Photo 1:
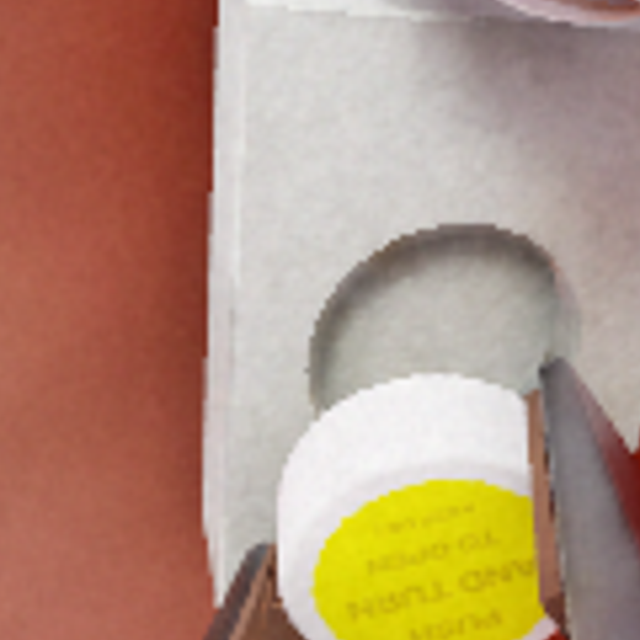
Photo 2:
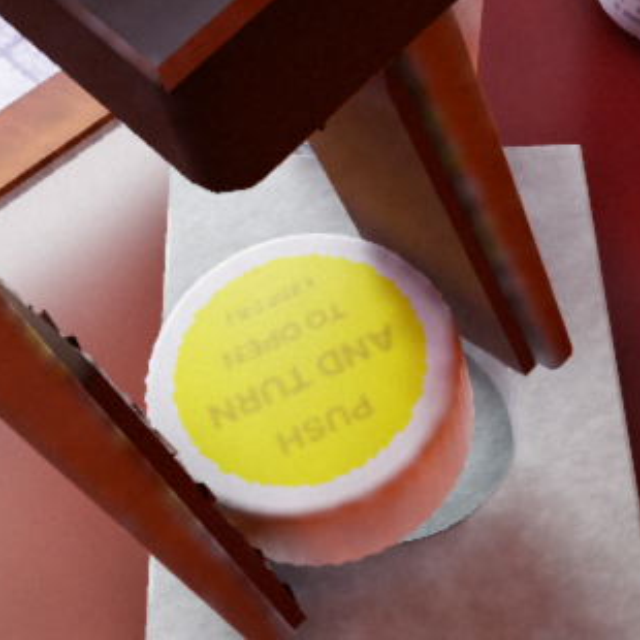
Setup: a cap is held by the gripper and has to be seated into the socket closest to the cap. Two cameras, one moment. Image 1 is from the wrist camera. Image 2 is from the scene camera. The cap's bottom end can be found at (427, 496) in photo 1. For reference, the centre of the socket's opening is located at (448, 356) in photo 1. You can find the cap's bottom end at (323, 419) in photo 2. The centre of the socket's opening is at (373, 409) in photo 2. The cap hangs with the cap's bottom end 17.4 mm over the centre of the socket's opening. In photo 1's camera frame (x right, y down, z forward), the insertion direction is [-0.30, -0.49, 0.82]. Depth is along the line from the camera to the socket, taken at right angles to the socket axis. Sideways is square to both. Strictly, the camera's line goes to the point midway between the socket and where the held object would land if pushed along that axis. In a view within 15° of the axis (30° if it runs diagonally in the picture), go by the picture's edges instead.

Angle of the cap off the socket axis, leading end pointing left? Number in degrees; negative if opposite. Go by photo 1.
-10
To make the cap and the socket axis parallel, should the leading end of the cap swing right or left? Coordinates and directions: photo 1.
Left
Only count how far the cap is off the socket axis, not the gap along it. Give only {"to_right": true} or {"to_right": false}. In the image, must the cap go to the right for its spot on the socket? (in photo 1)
{"to_right": true}
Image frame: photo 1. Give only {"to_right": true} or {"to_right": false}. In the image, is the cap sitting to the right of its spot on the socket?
{"to_right": false}
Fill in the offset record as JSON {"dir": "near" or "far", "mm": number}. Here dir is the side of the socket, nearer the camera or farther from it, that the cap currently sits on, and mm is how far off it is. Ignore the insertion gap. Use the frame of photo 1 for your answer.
{"dir": "far", "mm": 5.9}
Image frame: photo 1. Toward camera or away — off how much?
5.9 mm away from the camera.
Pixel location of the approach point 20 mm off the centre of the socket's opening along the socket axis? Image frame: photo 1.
(495, 435)
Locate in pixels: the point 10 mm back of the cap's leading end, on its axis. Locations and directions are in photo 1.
(435, 550)
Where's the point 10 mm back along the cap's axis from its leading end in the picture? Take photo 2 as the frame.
(306, 384)
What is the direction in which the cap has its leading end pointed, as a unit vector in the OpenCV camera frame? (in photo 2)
[0.20, 0.51, 0.84]
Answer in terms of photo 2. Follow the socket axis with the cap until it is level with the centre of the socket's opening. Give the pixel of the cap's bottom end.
(327, 481)
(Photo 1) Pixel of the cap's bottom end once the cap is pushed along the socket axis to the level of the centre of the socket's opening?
(393, 423)
